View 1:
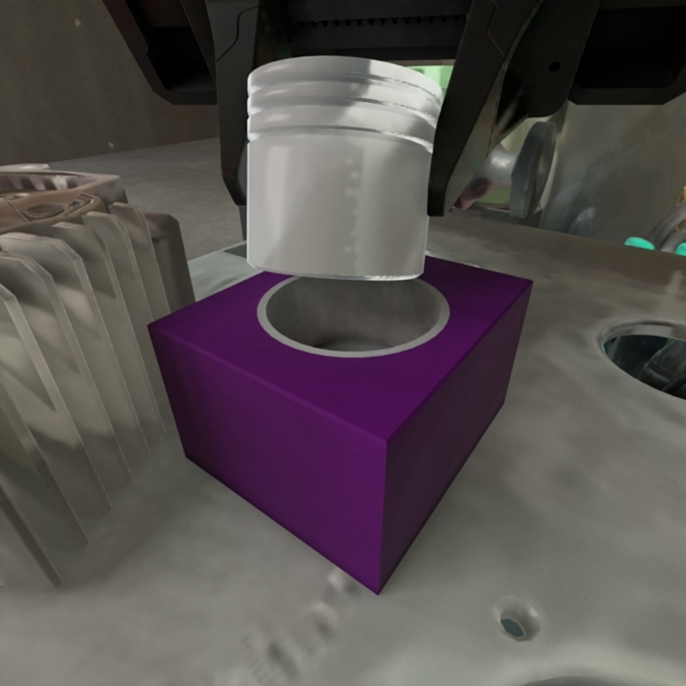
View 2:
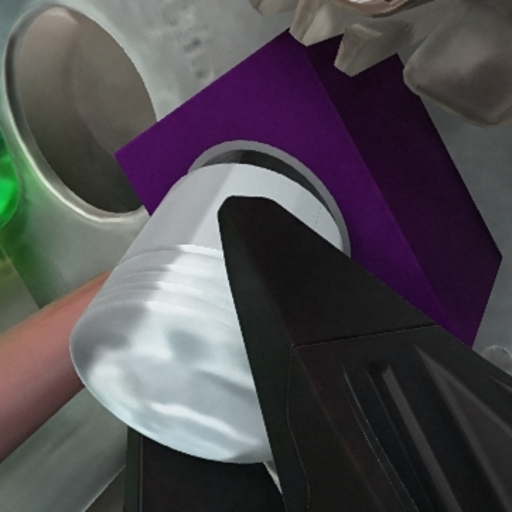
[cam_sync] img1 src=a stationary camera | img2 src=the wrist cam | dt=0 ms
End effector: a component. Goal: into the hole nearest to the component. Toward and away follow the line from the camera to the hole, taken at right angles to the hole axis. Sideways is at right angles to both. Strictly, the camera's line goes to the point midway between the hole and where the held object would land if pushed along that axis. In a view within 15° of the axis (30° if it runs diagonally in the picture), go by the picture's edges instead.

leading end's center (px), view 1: (335, 269)
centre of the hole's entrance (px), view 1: (352, 303)
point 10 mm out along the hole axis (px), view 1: (352, 268)
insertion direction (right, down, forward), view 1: [0.01, 0.84, 0.54]
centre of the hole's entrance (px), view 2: (258, 234)
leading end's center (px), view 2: (249, 241)
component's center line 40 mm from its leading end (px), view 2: (187, 385)
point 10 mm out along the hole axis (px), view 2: (236, 252)
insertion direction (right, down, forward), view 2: [0.53, -0.38, 0.76]
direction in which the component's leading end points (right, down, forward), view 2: [0.27, -0.57, 0.77]
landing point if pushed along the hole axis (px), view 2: (268, 225)
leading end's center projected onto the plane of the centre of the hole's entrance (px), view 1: (336, 300)
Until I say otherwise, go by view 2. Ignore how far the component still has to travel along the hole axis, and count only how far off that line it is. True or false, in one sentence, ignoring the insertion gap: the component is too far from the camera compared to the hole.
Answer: False, it is not too far from the camera.
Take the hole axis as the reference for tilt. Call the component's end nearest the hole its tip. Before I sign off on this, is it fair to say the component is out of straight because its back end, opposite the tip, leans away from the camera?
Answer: No
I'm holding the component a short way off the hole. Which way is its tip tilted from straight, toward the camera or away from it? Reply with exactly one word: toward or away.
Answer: away
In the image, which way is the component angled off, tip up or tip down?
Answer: Tip up
